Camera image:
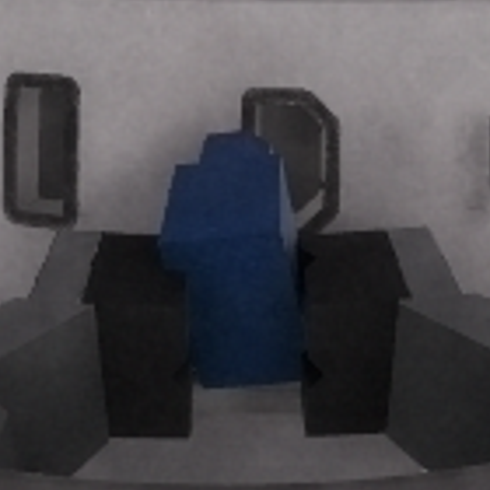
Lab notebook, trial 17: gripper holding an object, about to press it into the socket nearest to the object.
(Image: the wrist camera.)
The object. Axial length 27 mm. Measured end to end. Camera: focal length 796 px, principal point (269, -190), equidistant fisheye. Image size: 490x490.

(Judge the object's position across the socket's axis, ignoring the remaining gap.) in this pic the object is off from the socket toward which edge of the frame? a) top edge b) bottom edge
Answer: b
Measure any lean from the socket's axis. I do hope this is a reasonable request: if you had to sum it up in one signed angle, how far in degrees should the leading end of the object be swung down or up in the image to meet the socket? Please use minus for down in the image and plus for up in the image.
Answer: -20°
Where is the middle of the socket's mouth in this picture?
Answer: (290, 168)
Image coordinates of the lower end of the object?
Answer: (249, 188)
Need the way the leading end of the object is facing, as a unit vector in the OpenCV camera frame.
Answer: [0.04, -0.07, 1.00]
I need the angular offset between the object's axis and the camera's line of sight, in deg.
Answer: 31°
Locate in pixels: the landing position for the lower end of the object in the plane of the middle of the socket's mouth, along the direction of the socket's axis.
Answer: (253, 174)
